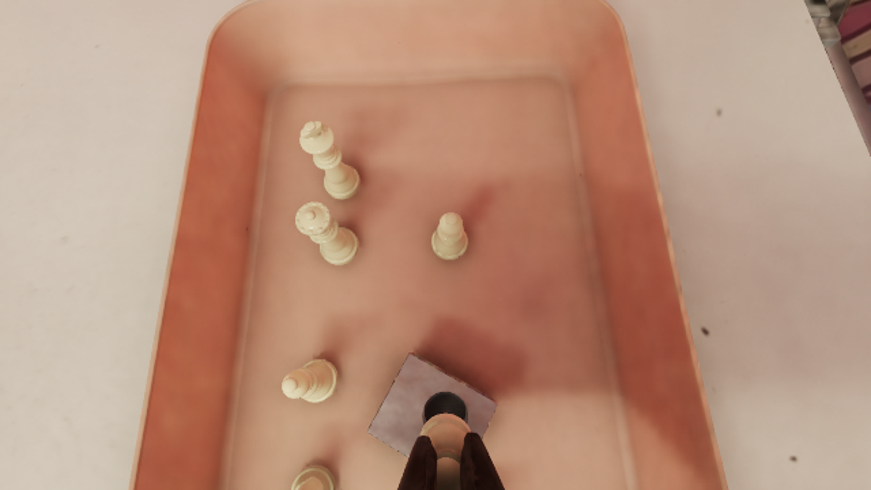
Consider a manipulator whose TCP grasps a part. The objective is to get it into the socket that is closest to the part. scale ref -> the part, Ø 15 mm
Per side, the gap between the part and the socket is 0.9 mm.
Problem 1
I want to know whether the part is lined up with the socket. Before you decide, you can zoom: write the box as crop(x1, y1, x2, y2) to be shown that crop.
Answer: crop(390, 340, 540, 490)
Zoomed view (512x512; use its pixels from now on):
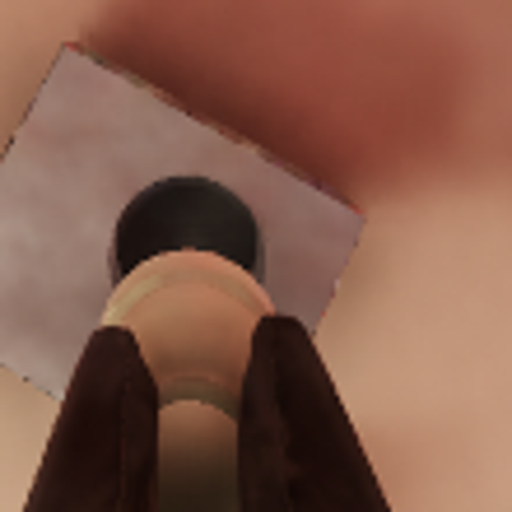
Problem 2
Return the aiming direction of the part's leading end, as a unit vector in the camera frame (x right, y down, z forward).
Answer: [0.03, 0.06, 1.00]
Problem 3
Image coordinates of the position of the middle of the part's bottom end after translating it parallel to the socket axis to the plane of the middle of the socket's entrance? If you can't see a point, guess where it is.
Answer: (187, 275)
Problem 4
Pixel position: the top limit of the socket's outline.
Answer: (186, 175)
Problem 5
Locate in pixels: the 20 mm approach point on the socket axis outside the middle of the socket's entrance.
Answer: (188, 294)
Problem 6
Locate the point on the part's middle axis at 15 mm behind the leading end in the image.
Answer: (189, 440)
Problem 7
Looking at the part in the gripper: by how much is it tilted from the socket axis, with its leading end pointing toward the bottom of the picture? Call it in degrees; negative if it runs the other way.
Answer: -13.3
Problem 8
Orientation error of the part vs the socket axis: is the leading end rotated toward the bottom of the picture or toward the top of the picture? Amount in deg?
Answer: 13.3° up
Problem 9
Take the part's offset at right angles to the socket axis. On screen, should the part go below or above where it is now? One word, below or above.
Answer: above
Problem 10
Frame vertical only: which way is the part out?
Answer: Toward the bottom
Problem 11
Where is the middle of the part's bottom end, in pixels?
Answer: (189, 341)
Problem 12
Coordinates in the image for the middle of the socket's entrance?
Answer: (187, 259)
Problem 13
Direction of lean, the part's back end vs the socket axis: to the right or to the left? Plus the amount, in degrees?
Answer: 0.5° left
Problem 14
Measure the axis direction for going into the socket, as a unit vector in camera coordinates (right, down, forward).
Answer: [0.02, 0.29, 0.96]
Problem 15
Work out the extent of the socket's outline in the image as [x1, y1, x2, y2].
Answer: [109, 175, 264, 346]
